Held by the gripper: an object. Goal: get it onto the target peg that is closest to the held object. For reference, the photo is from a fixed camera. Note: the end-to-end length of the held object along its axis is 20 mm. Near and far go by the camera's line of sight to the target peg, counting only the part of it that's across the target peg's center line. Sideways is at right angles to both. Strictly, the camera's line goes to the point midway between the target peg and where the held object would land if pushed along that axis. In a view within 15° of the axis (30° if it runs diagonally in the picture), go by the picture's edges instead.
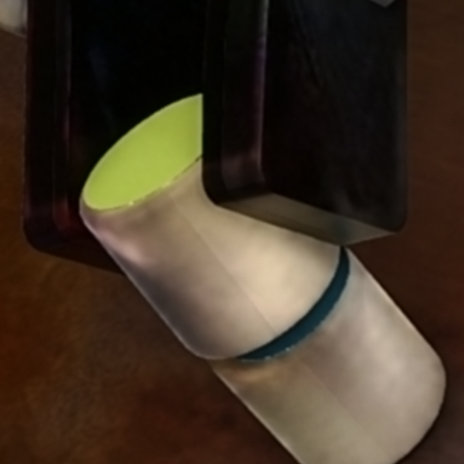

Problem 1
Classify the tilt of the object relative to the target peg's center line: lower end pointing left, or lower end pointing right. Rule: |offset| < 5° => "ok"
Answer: ok

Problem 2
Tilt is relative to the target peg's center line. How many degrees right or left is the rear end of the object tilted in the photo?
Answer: 3° right.

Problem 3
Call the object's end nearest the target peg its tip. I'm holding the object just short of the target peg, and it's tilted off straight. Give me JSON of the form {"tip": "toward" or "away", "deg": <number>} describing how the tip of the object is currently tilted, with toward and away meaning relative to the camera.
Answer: {"tip": "toward", "deg": 6}

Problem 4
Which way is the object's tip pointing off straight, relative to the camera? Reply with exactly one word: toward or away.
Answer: toward
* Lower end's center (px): (264, 295)
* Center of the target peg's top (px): (274, 302)
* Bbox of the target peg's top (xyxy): [199, 232, 350, 374]
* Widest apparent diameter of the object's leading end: 186 px
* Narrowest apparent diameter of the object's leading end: 87 px
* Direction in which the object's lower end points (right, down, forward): [0.55, 0.70, 0.44]
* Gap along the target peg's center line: 1.7 mm
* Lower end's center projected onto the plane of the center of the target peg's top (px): (274, 306)
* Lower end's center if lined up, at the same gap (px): (264, 291)
